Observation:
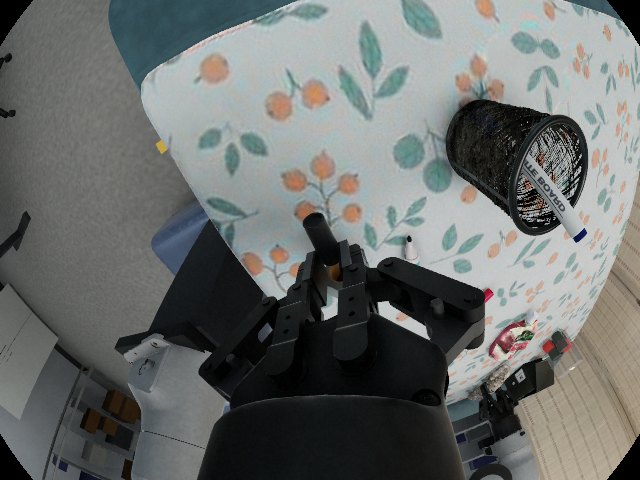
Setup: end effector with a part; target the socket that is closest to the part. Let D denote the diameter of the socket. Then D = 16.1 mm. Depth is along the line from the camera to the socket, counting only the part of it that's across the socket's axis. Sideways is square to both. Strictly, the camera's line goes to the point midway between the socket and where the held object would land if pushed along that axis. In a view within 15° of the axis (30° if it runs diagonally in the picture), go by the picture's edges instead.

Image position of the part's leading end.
x=331, y=257

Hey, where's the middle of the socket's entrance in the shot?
x=340, y=271

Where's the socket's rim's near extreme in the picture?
x=345, y=280

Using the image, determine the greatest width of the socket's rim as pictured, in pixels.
21 px

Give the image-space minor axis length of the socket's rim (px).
19 px

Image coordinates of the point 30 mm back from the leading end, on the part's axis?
x=317, y=228

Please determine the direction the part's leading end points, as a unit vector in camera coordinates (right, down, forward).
[0.33, 0.63, 0.70]

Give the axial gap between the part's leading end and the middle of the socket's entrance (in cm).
2.1 cm

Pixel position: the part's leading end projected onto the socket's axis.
x=334, y=260

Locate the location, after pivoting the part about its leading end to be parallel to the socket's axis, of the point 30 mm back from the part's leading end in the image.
x=320, y=236

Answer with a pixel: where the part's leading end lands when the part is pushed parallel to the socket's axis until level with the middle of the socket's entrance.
x=338, y=268

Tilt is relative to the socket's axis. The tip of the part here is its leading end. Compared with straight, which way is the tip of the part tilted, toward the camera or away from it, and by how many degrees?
Toward the camera, 13°

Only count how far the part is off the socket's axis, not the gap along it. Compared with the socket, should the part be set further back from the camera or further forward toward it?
Further forward

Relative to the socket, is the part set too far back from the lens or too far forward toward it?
Too far back from the lens, 3 mm.
